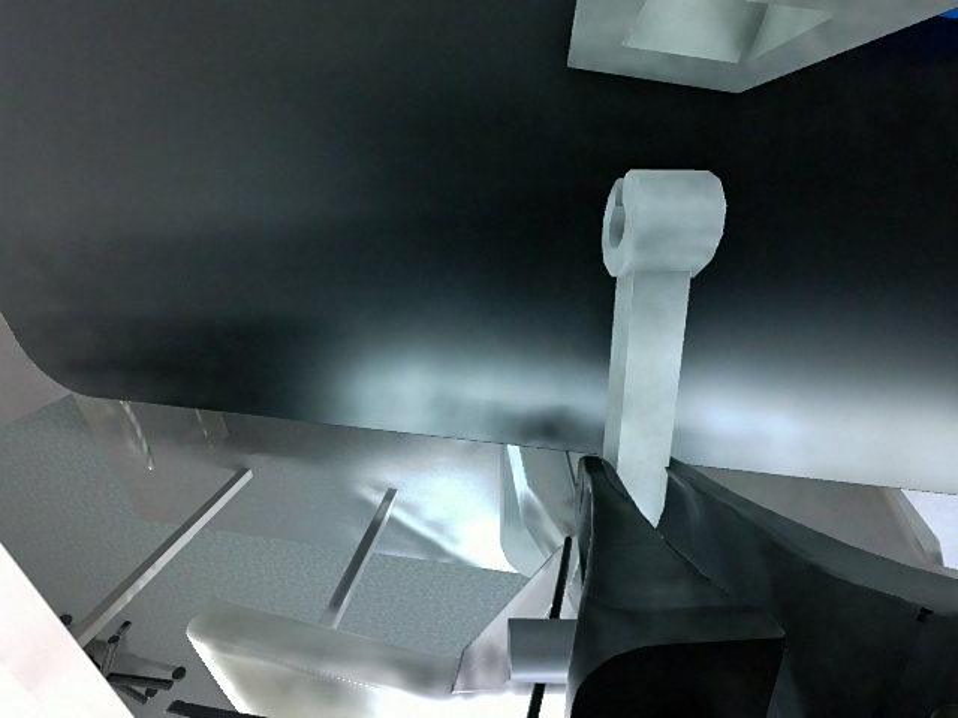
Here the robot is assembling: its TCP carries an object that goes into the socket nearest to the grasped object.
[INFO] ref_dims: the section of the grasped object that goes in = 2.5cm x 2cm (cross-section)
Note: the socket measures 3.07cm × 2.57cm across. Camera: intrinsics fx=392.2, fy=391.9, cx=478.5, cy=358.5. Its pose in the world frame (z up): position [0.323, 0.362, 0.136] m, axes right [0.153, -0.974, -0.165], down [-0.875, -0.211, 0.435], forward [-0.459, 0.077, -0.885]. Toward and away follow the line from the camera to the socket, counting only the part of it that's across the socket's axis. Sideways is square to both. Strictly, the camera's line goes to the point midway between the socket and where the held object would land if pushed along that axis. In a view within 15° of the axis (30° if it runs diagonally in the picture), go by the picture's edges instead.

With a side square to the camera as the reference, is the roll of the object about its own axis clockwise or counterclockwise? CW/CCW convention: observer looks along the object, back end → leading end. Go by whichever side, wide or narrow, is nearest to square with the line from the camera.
clockwise

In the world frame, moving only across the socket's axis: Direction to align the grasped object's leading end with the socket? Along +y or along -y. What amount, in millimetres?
+y, 5 mm

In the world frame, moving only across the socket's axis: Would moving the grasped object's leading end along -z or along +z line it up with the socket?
+z

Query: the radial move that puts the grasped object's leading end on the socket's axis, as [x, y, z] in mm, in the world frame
[0.0, 4.9, 19.1]

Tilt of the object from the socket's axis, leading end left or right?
left

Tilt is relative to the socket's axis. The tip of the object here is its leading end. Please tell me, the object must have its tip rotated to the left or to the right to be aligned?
To the right.

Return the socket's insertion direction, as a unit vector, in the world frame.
[1.00, 0.00, 0.00]

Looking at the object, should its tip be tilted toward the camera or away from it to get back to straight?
toward

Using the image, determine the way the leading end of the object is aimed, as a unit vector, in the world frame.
[0.95, 0.18, -0.25]

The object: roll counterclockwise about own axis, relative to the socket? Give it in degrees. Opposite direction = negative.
-8.0

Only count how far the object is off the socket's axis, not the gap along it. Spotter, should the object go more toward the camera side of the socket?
Yes

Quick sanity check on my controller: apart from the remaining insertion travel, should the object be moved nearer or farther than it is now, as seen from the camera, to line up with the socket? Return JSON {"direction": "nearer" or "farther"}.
{"direction": "nearer"}

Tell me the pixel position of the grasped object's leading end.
(661, 174)

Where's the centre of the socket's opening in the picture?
(707, 33)

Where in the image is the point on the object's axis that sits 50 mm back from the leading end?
(642, 373)

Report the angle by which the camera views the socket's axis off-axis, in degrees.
75.4 deg

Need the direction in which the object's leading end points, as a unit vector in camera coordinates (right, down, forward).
[0.01, -0.98, -0.20]

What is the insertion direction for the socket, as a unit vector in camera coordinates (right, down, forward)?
[0.15, -0.88, -0.46]

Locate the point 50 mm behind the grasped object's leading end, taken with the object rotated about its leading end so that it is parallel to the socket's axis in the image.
(601, 354)

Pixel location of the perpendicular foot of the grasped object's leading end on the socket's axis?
(660, 172)

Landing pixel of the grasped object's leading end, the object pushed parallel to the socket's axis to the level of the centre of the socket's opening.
(699, 62)
